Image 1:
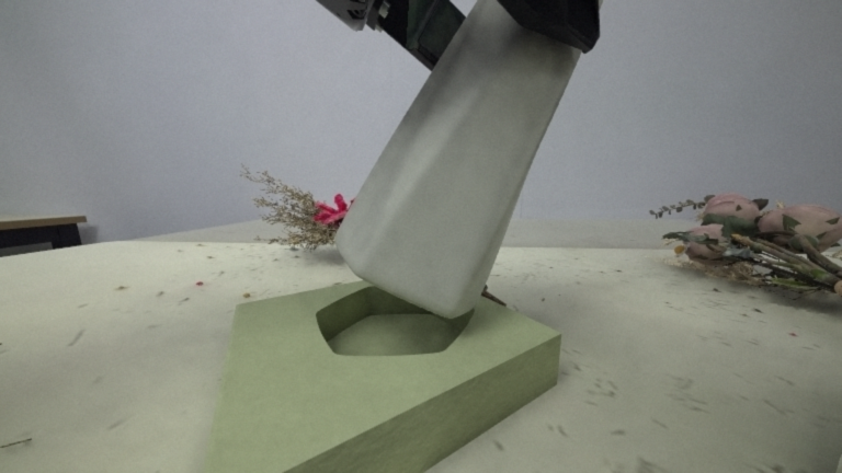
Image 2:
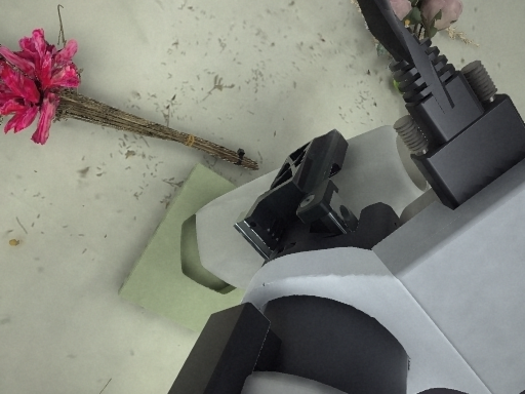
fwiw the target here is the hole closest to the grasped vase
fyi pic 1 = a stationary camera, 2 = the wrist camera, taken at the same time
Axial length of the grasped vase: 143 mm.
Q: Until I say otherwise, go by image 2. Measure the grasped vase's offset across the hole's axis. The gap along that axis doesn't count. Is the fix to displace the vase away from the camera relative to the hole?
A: No
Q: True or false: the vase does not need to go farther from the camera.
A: True
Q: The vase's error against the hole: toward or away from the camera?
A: Away
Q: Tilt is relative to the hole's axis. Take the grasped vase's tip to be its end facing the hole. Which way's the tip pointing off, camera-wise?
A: Toward the camera.
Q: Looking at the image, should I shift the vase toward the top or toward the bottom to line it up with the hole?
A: Shift it toward the bottom of the image.
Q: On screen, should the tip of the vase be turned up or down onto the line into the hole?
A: up
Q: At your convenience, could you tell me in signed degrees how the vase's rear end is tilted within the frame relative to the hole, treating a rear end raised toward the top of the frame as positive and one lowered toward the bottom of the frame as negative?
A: +16.9°
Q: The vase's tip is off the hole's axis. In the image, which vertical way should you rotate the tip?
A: Up
